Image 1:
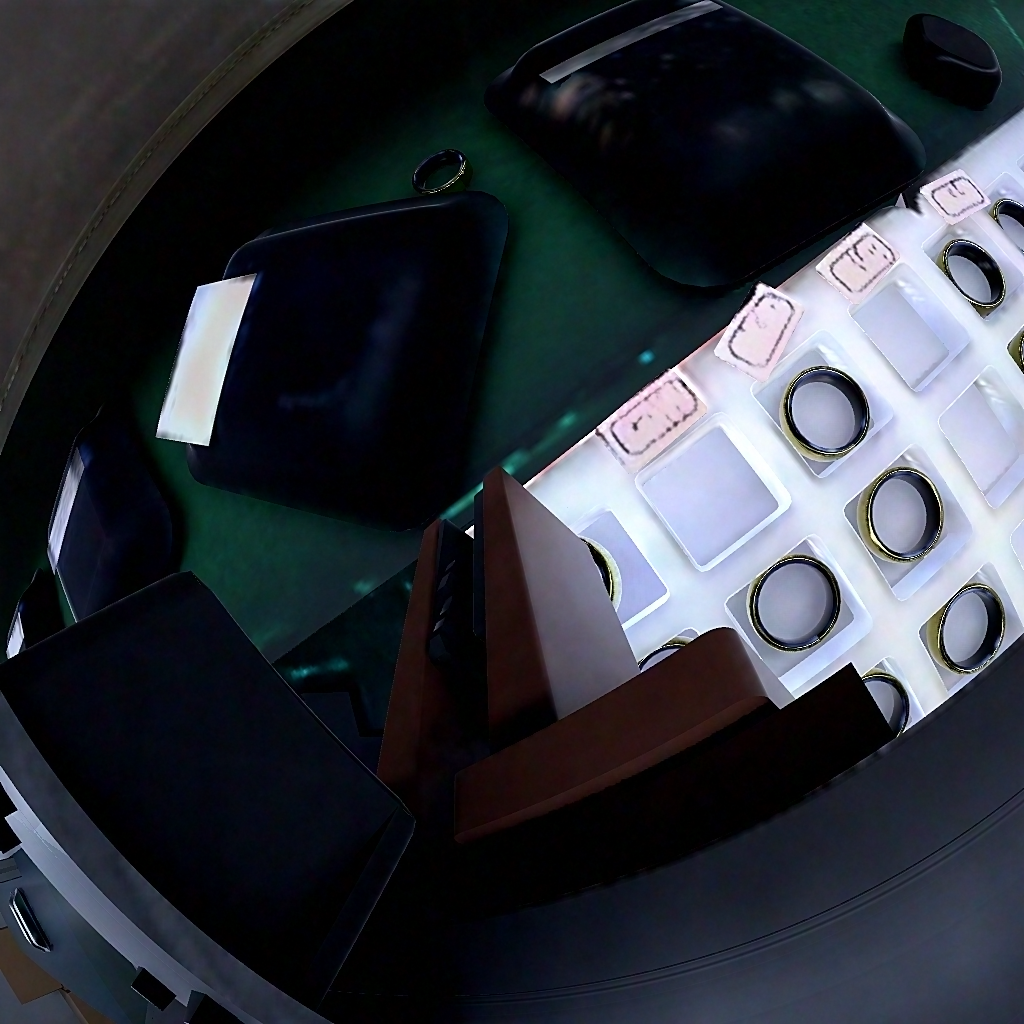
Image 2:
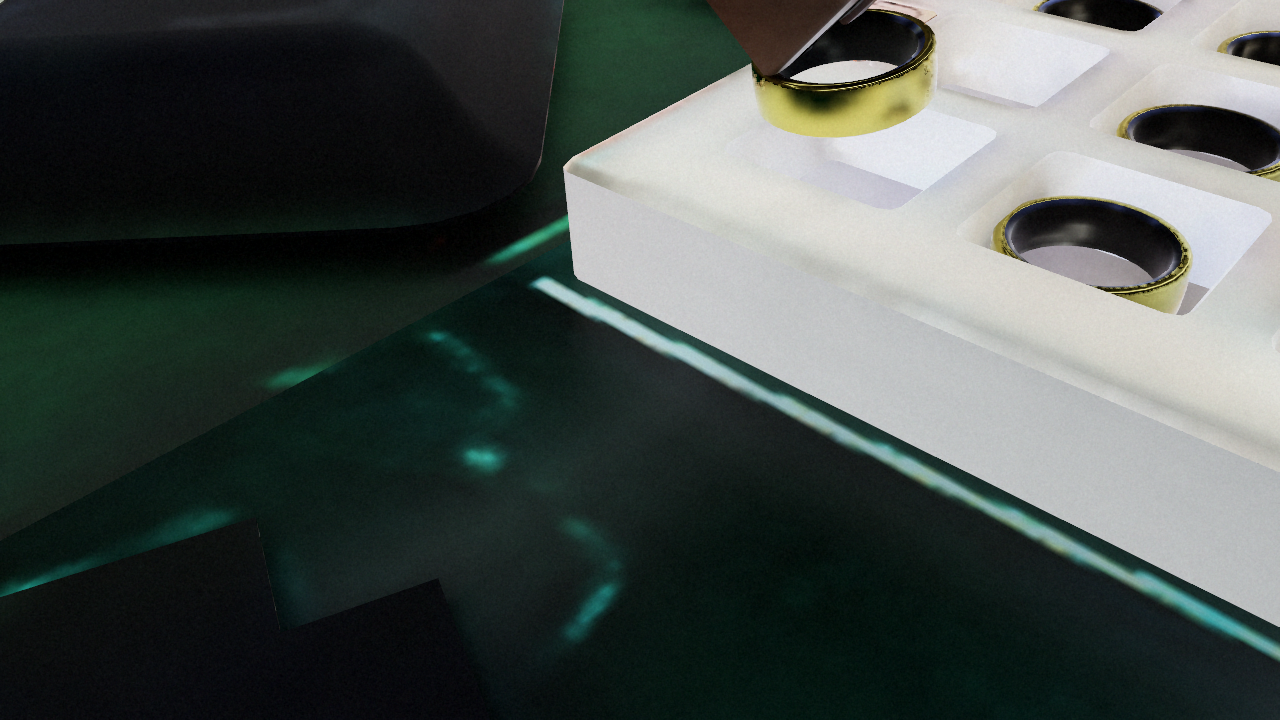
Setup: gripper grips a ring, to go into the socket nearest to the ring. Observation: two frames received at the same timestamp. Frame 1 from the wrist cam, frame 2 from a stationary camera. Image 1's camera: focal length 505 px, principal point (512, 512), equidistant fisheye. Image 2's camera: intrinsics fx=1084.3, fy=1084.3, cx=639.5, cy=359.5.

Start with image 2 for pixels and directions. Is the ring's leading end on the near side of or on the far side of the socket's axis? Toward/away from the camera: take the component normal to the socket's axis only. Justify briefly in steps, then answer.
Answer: Leading end at (844, 96), socket at (860, 140)
Gap along the axis ≈ 7.3 mm
Pushed straight in, it lands at (841, 146)
Its miss has a component of 6.5 px to the near side
Scale that way ≈ 3.37 px/mm
Offset = 6.5 / 3.37 = 1.9 mm
Answer: near side

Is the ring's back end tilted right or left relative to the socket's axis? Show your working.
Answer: Leading end at (844, 96)
10 mm back along its center line: (840, 23)
If it were straight, that would be at (850, 21)
The difference has a component of 9.4 px left
At about 8.04 px/mm, that's 9.4 / 8.04 = 1.2 mm
Its back end leans asin(1.2 / 10) = 7° that way, so its leading end points right
Answer: left

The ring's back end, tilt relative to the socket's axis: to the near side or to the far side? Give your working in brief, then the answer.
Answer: If it were straight, the ring would be seen about 66° from end-on
It's seen about 63° from end-on
Its back end leans 66 - 63 = 3° to the near side, so its leading end points to the far side
Answer: near side

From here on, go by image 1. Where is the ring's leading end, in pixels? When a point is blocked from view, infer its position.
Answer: (572, 587)

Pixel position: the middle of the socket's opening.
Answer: (591, 581)

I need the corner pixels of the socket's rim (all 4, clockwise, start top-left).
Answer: (515, 567), (604, 500), (672, 595), (577, 660)

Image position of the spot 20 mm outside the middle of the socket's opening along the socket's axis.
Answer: (572, 587)

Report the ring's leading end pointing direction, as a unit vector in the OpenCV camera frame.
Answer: [0.46, 0.07, 0.89]

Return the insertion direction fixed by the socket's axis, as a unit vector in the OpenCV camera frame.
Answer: [0.34, 0.08, 0.94]

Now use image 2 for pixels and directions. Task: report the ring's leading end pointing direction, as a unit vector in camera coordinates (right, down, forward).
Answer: [0.17, 0.76, 0.63]

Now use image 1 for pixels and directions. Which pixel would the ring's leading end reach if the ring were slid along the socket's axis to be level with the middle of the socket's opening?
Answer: (579, 585)
